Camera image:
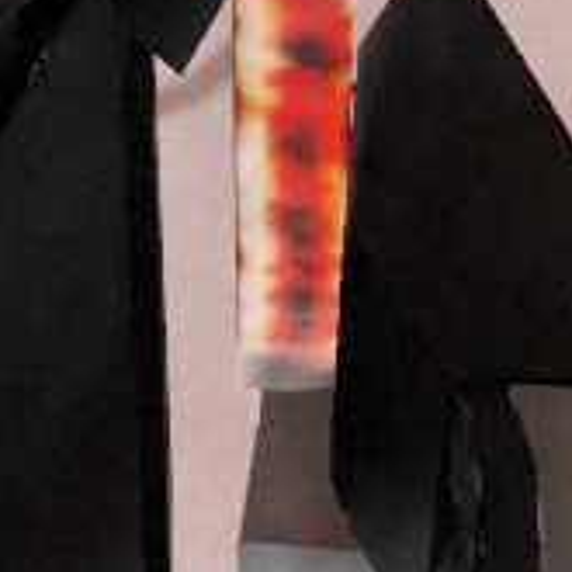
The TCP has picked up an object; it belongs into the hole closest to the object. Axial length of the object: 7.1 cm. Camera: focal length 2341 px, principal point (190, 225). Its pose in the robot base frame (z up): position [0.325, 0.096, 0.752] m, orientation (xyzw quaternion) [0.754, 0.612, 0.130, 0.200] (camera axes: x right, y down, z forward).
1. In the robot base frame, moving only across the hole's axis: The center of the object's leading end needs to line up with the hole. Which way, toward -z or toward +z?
-z
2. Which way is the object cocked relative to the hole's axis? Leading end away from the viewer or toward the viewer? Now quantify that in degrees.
toward, 1°
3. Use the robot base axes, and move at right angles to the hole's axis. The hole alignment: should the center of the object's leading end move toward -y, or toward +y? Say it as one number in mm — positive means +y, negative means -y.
7
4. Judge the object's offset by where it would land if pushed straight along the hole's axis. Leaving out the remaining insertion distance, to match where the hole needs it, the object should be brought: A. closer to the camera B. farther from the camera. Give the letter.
B
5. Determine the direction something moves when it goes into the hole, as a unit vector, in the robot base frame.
[0.93, -0.19, -0.32]
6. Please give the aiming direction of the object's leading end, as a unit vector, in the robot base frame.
[0.93, -0.20, -0.31]
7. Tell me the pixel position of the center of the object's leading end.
(289, 385)
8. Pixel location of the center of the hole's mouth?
(400, 443)
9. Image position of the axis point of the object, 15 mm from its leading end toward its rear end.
(291, 215)
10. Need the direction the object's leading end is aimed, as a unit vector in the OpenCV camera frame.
[0.02, 0.70, 0.71]
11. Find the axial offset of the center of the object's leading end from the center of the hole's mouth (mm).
8 mm
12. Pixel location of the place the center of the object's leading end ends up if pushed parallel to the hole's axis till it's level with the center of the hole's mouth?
(289, 460)
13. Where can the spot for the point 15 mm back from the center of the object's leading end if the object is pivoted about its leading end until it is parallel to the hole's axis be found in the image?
(289, 217)
